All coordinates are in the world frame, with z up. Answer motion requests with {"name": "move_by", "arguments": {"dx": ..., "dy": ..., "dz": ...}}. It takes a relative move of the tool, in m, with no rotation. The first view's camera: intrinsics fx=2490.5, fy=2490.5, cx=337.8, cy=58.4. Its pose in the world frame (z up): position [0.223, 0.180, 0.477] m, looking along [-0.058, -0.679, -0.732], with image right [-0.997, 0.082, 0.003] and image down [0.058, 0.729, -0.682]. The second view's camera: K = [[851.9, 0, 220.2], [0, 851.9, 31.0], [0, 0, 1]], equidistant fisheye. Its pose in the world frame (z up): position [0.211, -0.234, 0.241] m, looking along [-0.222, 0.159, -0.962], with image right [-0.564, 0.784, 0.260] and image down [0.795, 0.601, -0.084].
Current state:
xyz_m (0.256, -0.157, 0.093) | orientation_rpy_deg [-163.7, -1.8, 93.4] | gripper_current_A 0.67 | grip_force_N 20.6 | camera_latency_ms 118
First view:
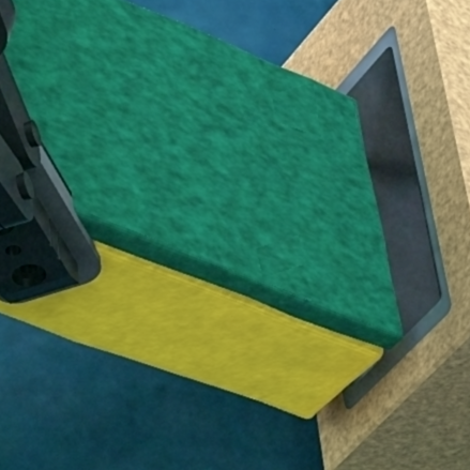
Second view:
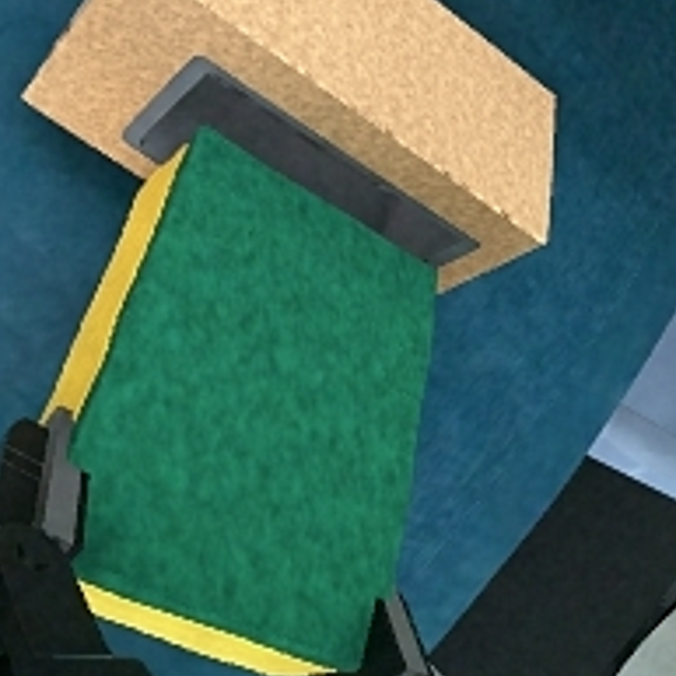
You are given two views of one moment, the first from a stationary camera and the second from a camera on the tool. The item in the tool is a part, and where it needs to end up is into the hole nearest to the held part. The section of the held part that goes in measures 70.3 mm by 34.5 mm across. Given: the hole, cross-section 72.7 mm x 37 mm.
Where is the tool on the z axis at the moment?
0.093
